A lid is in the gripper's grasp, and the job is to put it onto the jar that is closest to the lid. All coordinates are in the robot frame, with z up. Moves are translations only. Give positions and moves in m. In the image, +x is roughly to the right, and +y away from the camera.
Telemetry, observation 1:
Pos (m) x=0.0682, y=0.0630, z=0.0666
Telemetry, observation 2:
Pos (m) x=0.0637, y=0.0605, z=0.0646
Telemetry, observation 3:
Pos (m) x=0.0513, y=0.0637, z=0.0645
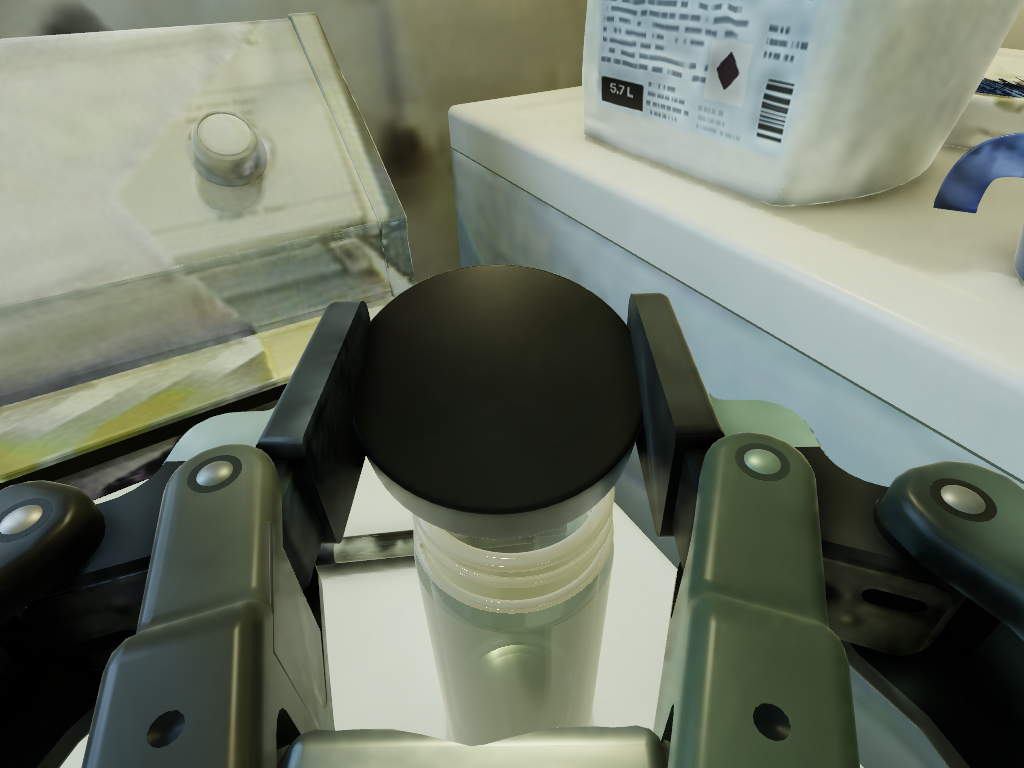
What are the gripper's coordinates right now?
x=0.0513, y=0.0637, z=0.0645
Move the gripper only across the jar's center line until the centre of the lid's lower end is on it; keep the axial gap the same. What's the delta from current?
x=0.0018, y=0.0027, z=0.0000
